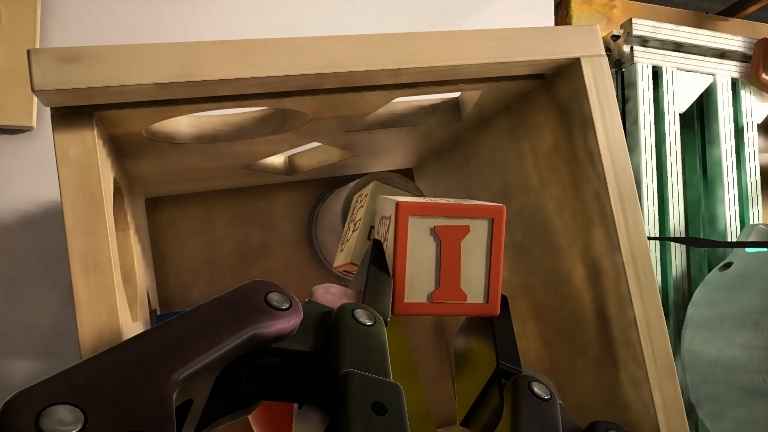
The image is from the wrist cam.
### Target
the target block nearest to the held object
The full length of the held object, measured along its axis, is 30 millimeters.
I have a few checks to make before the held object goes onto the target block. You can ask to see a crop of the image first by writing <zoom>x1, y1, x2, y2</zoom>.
<zoom>270, 160, 510, 400</zoom>
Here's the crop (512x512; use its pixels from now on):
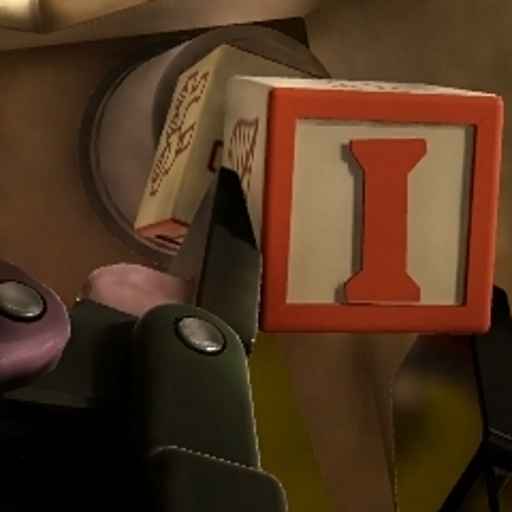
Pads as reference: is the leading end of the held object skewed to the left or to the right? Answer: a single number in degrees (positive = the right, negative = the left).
-4.4
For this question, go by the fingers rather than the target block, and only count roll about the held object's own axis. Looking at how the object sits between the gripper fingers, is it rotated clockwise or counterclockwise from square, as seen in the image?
Counterclockwise
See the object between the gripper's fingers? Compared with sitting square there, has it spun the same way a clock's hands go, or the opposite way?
It has spun the opposite way to a clock's hands, by 20.8°.
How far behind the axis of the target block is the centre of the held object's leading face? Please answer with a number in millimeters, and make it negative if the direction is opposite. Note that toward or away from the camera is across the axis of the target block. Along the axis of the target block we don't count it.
-1.9
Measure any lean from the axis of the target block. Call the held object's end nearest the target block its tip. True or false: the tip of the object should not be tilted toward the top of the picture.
True
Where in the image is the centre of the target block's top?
[284, 158]
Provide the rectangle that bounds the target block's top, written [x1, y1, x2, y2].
[169, 38, 393, 278]
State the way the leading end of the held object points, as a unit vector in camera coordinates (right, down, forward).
[-0.18, -0.08, 0.98]
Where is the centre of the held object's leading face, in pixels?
[322, 183]
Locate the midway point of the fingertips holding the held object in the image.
[331, 283]
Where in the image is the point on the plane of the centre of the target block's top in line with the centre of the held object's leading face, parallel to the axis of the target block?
[283, 193]
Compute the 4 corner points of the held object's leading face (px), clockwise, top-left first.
[225, 75], [428, 83], [415, 287], [214, 284]
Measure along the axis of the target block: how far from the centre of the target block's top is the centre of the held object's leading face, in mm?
17.9 mm
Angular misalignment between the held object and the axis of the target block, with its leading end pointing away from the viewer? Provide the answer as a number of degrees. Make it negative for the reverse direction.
9.3
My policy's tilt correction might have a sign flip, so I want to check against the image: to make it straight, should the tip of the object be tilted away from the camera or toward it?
The tip should be tilted toward the camera.
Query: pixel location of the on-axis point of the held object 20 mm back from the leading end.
[360, 202]
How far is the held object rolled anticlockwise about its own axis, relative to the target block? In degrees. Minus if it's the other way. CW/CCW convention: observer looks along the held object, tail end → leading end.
16.5
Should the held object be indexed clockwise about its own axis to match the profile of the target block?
yes
